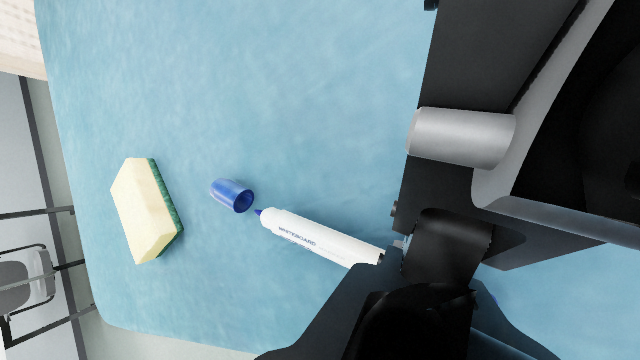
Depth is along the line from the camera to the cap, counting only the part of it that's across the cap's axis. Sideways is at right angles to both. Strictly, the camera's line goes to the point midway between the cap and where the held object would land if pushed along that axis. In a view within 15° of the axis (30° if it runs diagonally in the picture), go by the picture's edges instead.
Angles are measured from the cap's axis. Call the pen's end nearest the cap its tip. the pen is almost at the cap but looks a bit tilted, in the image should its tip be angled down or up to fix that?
its tip should be angled up.
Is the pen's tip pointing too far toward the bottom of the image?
Yes
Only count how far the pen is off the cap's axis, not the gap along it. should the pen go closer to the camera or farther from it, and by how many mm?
farther from the camera, 7 mm
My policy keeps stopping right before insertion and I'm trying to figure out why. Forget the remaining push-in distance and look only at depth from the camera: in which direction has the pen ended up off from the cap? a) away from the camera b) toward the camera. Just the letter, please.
b
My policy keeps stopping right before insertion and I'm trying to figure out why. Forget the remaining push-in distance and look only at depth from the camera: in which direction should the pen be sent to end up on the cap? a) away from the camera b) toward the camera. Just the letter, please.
a
